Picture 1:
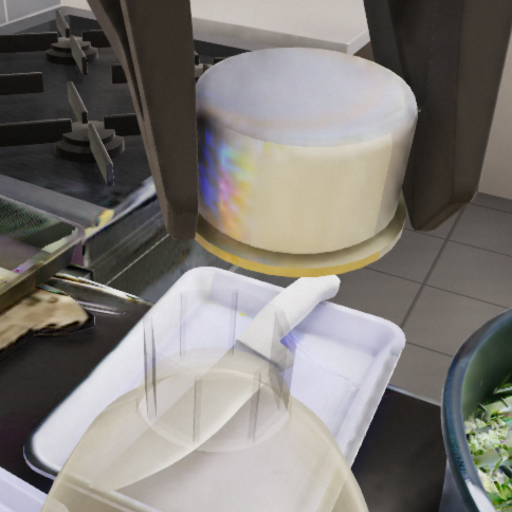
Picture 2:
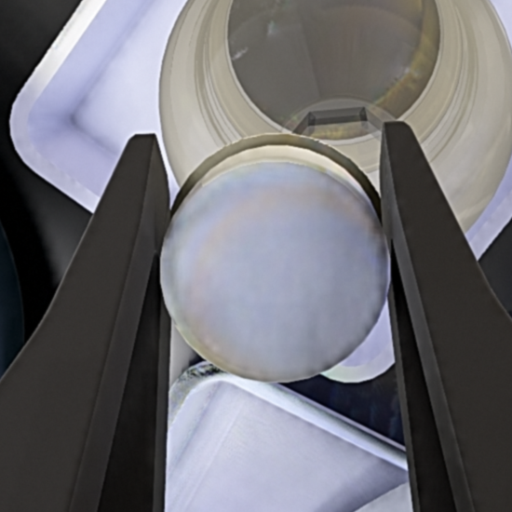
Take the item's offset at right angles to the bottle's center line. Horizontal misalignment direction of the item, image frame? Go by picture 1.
right

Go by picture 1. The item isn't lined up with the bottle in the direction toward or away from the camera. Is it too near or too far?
Too far

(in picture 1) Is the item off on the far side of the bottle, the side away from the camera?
Yes

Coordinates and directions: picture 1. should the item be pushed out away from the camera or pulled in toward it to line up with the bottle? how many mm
pulled in toward the camera, 3.4 mm

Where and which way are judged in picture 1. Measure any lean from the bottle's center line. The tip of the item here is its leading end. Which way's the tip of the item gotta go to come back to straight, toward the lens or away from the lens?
Toward
